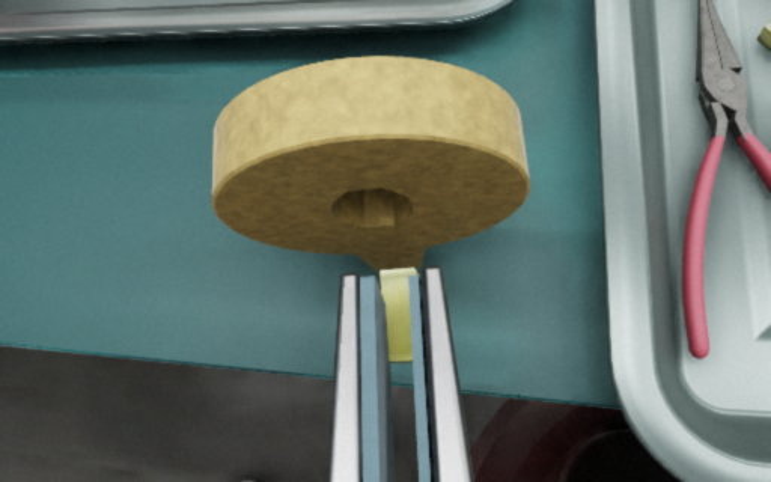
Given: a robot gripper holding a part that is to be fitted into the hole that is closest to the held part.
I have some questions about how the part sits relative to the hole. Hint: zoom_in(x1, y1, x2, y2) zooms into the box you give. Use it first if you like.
zoom_in(200, 140, 510, 450)
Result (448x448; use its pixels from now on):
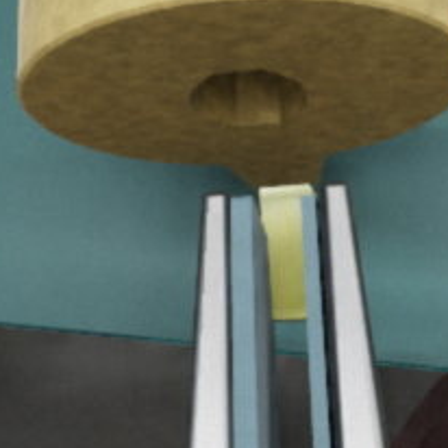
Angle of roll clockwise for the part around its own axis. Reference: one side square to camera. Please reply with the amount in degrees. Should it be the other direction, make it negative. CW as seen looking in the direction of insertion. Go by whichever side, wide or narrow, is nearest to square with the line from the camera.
-5
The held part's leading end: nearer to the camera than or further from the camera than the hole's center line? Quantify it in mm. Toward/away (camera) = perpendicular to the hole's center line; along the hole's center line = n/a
Further, 2.5 mm
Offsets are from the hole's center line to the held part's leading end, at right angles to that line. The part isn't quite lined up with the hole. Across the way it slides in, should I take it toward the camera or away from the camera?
toward
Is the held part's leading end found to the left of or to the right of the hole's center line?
Right
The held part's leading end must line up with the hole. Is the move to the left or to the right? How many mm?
Left, 6.2 mm
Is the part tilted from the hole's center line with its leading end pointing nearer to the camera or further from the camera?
Nearer
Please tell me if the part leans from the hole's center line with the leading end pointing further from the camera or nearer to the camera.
Nearer
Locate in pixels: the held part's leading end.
x=292, y=196
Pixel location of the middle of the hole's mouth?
x=248, y=100
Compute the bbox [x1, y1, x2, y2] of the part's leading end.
[258, 183, 320, 208]
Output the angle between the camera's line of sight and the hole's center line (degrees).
69°
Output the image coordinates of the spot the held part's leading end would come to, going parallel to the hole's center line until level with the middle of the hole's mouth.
x=285, y=103
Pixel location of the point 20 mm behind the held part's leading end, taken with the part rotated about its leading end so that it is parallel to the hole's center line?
x=300, y=316
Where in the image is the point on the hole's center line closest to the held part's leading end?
x=254, y=195
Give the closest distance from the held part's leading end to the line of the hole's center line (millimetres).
6.7 mm
